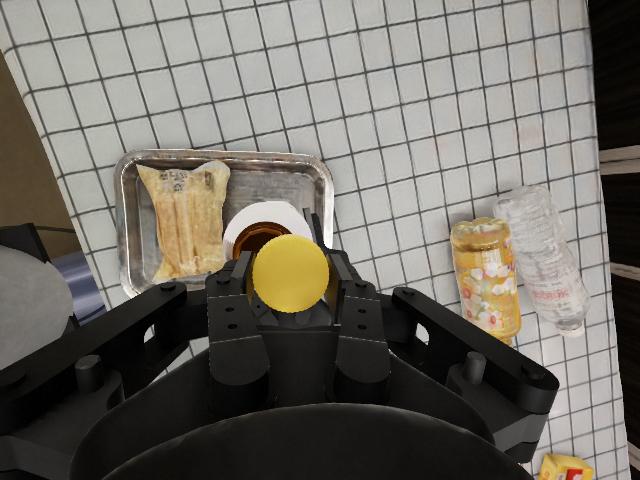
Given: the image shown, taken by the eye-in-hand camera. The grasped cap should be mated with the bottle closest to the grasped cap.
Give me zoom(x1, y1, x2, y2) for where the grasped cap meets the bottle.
zoom(210, 220, 380, 390)
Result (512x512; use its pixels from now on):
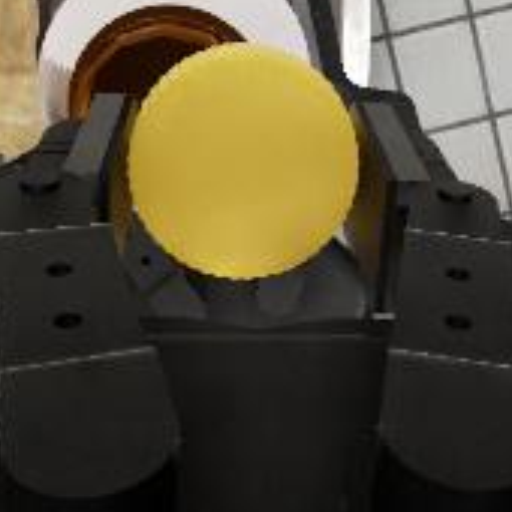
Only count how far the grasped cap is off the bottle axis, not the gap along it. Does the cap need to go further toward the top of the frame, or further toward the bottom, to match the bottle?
Further toward the top
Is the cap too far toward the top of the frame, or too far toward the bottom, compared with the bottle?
Too far toward the bottom
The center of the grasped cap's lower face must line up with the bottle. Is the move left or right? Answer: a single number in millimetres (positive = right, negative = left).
-14.6
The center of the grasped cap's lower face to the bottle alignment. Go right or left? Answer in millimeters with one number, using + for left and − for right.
14.6
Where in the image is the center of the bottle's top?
(164, 118)
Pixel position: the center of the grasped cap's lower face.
(243, 151)
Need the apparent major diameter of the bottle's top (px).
185 px
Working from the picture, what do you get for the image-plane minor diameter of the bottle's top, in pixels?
175 px
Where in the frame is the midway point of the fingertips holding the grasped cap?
(243, 160)
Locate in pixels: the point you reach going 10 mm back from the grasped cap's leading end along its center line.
(244, 165)
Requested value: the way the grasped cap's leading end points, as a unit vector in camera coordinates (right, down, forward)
[-0.12, -0.14, 0.98]
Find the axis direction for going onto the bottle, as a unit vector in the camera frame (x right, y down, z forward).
[-0.11, -0.14, 0.98]
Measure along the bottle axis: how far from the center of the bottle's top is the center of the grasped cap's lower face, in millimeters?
Unclear from nearly end-on: probably 0 to 16 mm. A look from the side would settle it.
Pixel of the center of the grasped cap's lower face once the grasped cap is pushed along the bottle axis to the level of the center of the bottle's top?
(243, 140)
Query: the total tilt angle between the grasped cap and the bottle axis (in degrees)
0°
